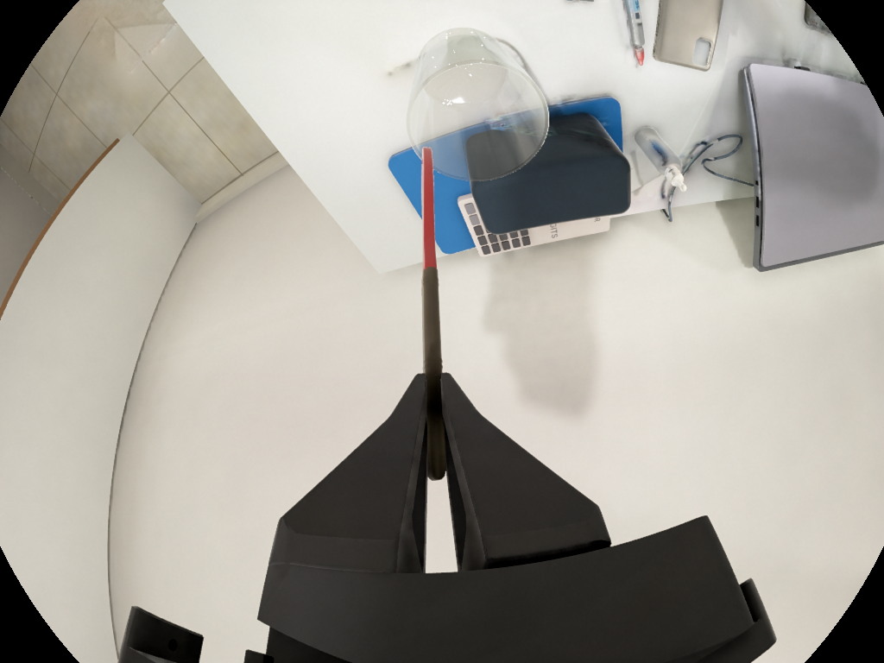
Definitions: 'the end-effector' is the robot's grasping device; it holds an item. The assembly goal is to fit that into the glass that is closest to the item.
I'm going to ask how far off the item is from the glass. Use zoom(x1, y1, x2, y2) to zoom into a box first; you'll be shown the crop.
zoom(330, 0, 730, 400)
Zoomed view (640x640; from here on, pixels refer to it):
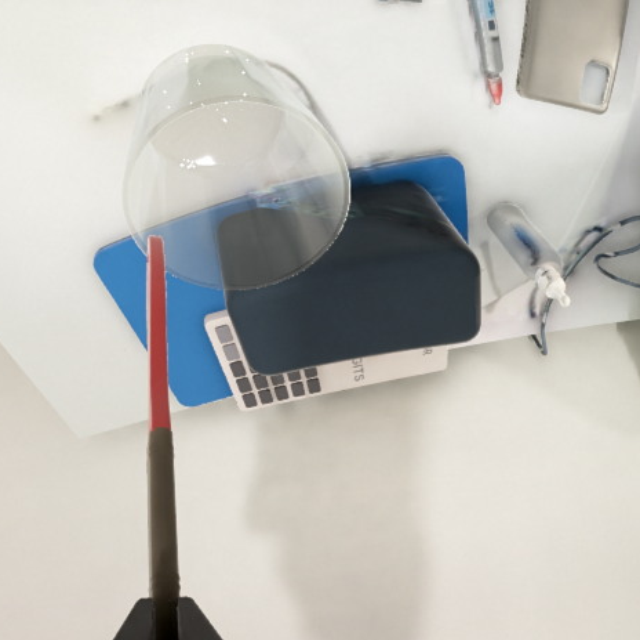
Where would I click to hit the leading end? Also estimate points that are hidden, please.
(154, 238)
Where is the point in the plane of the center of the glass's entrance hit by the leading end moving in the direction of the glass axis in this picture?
(154, 236)
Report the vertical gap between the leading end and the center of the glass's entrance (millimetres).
1
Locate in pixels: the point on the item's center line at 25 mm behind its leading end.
(155, 276)
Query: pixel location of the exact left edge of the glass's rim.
(129, 213)
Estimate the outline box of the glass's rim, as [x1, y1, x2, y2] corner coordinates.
[128, 102, 345, 286]
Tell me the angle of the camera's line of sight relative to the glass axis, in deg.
27
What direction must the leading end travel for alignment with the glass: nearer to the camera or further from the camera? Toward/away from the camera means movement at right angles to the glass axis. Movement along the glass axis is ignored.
nearer
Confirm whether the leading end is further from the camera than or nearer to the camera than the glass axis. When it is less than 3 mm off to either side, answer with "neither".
further
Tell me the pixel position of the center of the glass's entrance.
(238, 202)
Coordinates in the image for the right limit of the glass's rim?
(345, 199)
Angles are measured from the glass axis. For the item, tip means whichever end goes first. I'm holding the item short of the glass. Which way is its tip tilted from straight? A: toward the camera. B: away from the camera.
A
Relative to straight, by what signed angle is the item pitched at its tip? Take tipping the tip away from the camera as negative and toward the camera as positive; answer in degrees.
+2°
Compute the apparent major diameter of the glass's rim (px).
217
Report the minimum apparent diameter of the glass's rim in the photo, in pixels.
184
